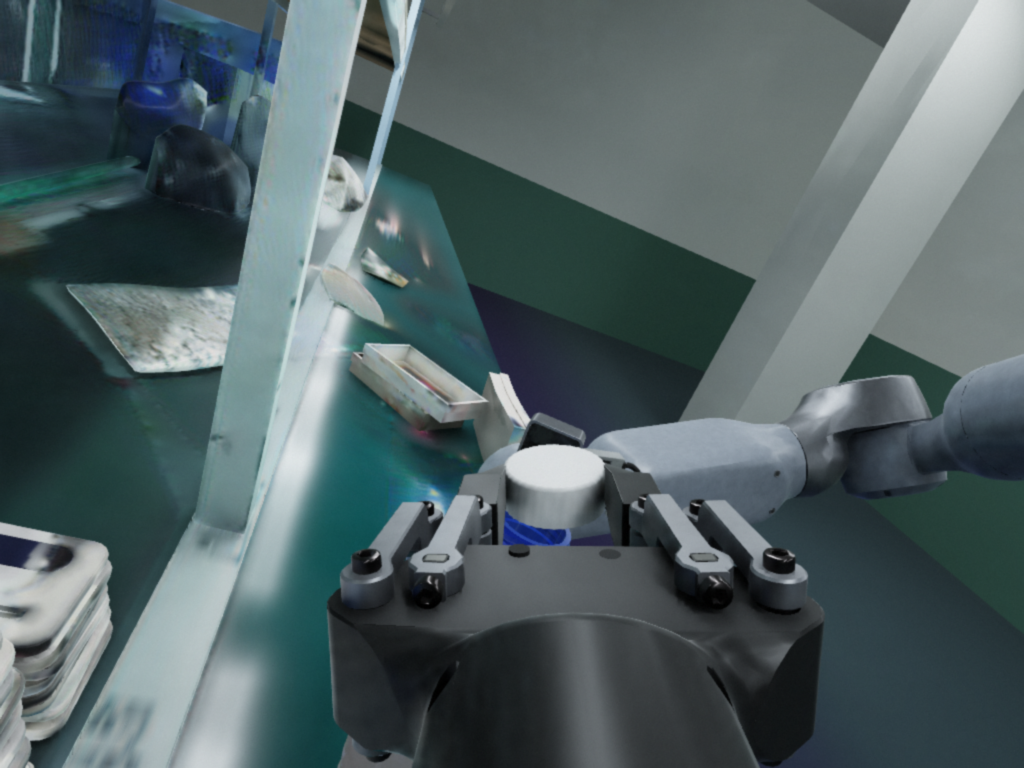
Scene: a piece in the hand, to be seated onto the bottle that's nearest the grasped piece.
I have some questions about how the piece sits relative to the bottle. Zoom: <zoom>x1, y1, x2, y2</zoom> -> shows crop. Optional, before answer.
<zoom>460, 410, 630, 580</zoom>
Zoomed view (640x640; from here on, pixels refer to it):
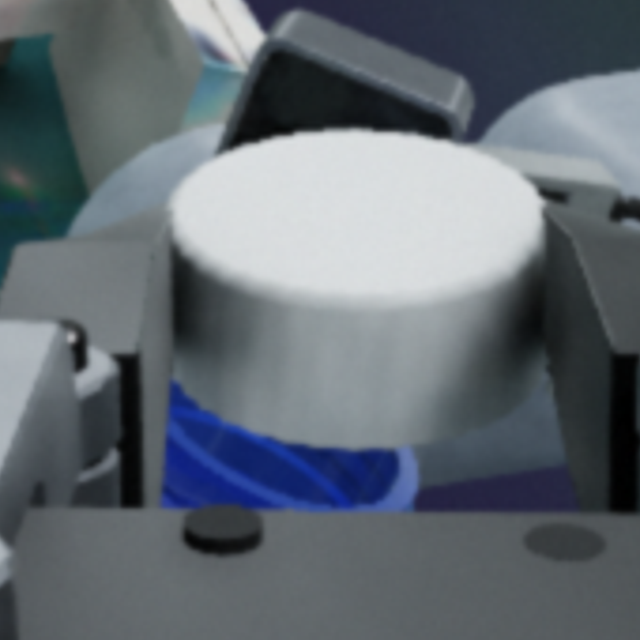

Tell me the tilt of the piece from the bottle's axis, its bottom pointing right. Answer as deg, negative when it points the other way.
23

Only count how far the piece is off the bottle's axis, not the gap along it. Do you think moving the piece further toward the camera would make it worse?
No

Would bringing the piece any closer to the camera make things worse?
No
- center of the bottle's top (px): [276, 416]
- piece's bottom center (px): [355, 348]
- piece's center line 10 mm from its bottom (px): [356, 255]
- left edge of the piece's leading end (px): [173, 323]
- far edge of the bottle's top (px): [309, 353]
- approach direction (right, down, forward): [-0.39, 0.87, 0.31]
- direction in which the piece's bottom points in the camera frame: [0.02, 0.95, 0.32]
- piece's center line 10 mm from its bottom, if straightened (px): [398, 263]
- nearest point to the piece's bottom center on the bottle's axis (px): [311, 347]
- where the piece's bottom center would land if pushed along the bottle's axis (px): [321, 416]
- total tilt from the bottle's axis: 24°
